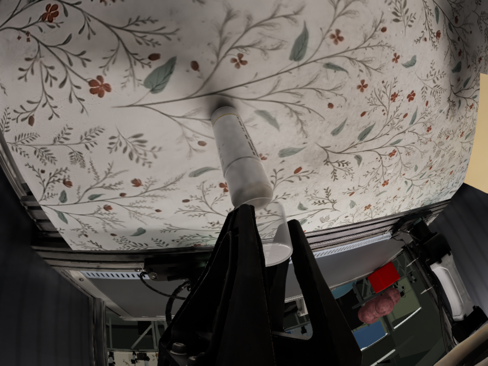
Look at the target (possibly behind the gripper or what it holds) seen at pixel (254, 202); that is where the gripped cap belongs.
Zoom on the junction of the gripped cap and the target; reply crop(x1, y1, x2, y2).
crop(210, 180, 310, 280)
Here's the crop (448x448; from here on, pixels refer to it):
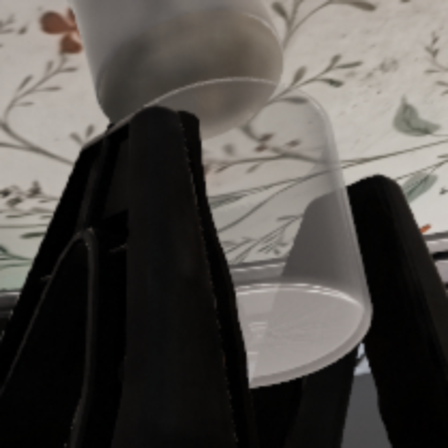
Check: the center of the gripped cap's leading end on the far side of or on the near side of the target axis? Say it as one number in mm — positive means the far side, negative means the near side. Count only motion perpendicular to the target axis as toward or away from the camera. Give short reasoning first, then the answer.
Leading end at [223, 150], target at [199, 100]
Gap along the axis ≈ 5.9 mm
Pushed straight on, it lands at [209, 112]
Its miss has a component of 14.3 px to the far side
Scale that way ≈ 4.96 px/mm
Offset = 14.3 / 4.96 = 2.9 mm
So: +2.9
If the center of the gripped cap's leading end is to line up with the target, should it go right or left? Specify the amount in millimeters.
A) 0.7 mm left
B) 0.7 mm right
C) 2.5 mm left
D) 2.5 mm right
A
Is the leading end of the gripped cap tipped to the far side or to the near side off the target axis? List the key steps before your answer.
If it were straight, the gripped cap would be seen about 56° from end-on
It's seen about 53° from end-on
Its rear end leans 56 - 53 = 3° to the near side, so its leading end points to the far side
So: far side
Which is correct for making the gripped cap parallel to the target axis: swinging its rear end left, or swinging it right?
right
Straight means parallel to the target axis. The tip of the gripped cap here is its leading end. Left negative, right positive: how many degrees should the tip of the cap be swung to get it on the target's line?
-8°
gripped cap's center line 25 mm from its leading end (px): [253, 340]
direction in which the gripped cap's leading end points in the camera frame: [-0.08, -0.70, 0.71]
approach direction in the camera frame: [-0.23, -0.70, 0.68]
